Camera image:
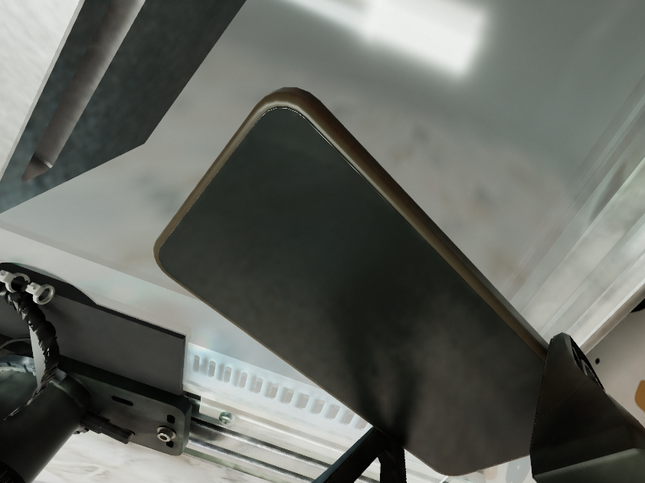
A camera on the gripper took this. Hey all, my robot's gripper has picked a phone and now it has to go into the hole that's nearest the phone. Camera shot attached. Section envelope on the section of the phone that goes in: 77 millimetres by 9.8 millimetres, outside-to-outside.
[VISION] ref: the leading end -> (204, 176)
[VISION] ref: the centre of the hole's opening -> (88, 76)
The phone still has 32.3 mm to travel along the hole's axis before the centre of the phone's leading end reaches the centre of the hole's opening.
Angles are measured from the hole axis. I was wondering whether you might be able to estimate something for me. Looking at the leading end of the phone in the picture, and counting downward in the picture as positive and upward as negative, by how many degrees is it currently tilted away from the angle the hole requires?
+3°
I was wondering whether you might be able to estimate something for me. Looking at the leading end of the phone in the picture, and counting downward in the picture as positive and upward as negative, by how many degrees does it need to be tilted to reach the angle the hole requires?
-3°
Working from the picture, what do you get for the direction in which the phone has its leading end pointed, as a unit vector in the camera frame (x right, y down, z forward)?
[-0.70, -0.62, -0.34]
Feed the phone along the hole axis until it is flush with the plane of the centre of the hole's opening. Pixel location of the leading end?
(101, 78)
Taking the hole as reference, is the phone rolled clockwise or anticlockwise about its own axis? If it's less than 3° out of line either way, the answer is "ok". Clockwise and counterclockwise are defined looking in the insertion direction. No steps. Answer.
ok
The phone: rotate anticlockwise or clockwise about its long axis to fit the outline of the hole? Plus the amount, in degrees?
clockwise, 1°
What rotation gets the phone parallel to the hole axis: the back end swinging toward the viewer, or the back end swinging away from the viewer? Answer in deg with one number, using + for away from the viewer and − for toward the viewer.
1
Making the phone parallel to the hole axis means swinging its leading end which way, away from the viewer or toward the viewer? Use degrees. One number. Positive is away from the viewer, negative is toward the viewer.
-1
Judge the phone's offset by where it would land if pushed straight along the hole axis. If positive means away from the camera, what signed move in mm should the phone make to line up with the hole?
-6 mm
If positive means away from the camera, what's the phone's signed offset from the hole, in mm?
+6 mm
